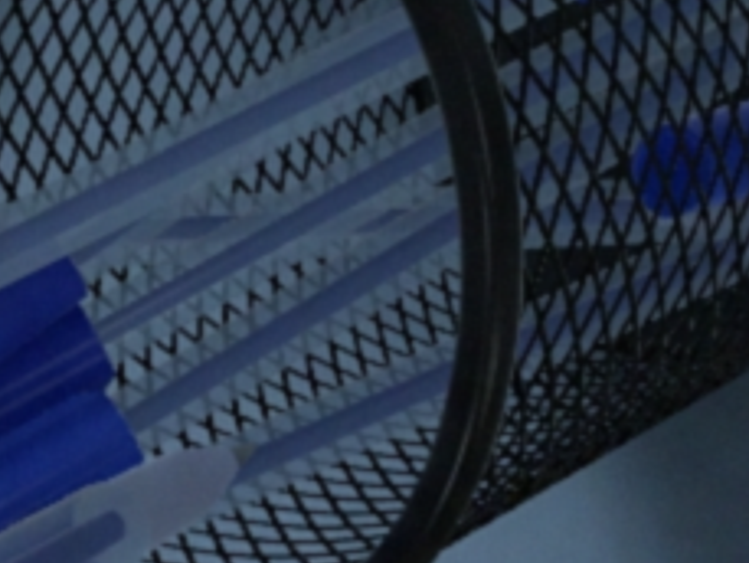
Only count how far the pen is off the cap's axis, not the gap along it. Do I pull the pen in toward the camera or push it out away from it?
Pull it in toward the camera, 4.2 mm.
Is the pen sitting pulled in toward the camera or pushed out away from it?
Pushed out away from the camera, 4.2 mm.
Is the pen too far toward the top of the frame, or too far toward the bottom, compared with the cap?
Too far toward the bottom
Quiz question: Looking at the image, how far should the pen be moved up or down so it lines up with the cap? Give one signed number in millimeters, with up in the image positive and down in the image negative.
+12.8 mm
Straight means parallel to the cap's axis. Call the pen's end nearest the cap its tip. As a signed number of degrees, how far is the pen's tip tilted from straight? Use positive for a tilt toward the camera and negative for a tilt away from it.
-15°
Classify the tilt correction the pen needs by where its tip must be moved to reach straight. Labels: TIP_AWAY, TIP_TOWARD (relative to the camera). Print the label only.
TIP_TOWARD
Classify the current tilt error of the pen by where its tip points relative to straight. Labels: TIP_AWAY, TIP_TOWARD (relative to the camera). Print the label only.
TIP_AWAY
